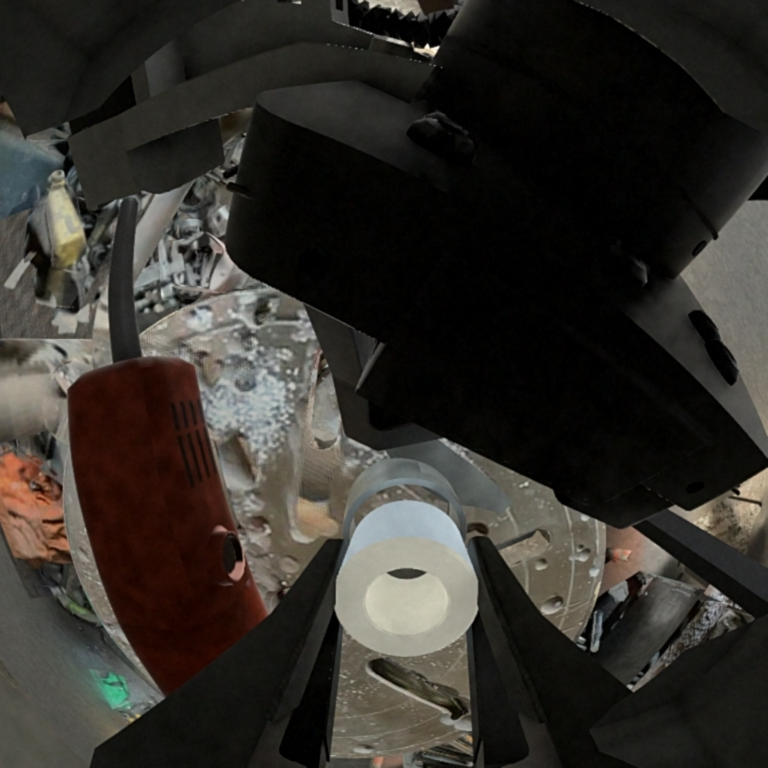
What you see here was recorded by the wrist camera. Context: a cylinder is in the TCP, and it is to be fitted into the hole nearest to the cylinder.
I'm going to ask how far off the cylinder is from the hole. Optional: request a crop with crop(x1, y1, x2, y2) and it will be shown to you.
crop(290, 410, 510, 630)
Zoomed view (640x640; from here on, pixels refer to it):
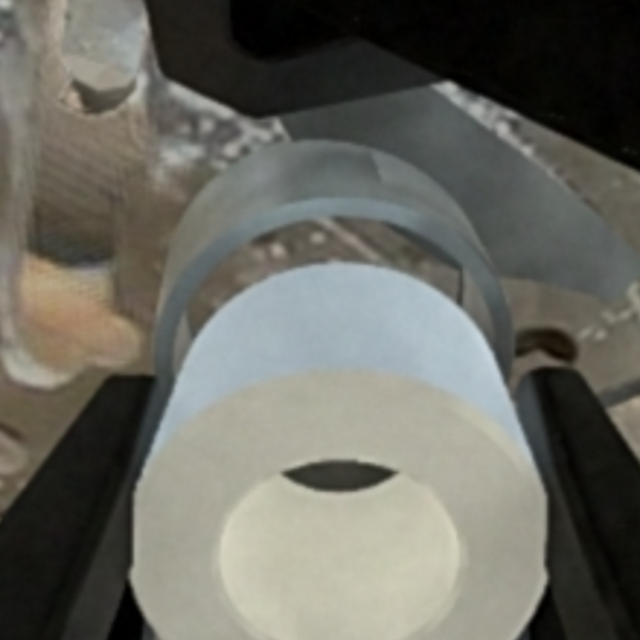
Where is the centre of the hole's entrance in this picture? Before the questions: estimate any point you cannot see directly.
(335, 365)
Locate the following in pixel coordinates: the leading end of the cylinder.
(339, 410)
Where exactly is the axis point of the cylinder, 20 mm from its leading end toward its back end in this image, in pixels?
(339, 497)
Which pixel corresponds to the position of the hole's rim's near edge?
(312, 217)
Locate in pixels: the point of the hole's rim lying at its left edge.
(174, 386)
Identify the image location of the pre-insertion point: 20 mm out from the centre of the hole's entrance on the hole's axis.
(351, 462)
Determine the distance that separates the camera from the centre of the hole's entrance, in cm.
12.3 cm
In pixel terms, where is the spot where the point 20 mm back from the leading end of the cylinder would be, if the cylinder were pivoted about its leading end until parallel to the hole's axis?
(355, 517)
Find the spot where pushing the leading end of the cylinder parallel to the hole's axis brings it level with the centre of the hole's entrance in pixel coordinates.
(336, 394)
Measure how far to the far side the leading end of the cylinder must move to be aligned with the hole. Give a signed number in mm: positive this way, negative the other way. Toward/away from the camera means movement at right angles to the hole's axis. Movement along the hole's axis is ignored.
-4
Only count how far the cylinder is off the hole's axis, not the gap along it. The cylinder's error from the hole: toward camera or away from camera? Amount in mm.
Away from camera, 4 mm.
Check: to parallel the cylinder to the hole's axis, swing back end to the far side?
Yes
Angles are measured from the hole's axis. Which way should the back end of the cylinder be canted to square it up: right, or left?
It should be canted right.
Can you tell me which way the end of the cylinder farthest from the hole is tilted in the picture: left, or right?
Left
